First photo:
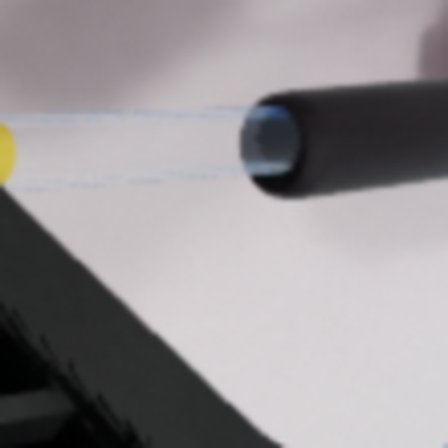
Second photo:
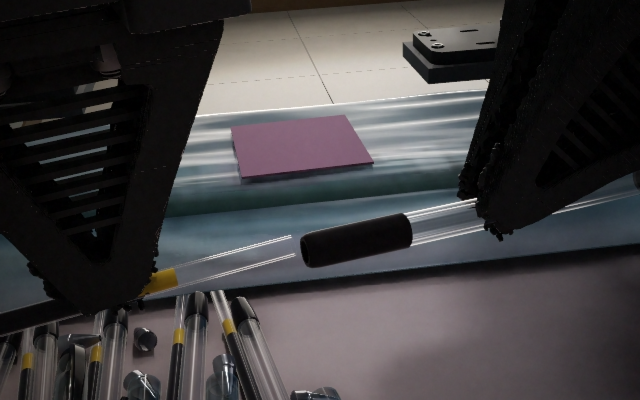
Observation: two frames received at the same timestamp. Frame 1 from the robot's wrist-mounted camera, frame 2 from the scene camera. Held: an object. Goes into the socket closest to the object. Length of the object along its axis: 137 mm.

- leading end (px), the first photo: (277, 139)
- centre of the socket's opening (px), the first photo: (272, 146)
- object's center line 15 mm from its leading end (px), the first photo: (151, 145)
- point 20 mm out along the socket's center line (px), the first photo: (104, 157)
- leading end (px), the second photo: (292, 245)
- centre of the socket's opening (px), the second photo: (305, 251)
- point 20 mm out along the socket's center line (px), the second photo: (230, 272)
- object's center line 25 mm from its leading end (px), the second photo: (199, 270)
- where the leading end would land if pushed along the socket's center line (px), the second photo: (301, 243)
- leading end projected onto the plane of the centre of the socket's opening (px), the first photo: (295, 138)

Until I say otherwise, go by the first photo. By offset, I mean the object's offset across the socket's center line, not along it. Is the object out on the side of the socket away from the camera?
No

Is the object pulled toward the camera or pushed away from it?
pulled

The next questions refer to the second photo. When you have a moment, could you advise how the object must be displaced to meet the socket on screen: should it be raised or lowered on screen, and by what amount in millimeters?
Lowered, 2 mm

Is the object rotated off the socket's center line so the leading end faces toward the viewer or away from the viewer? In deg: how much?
0.3 degrees toward
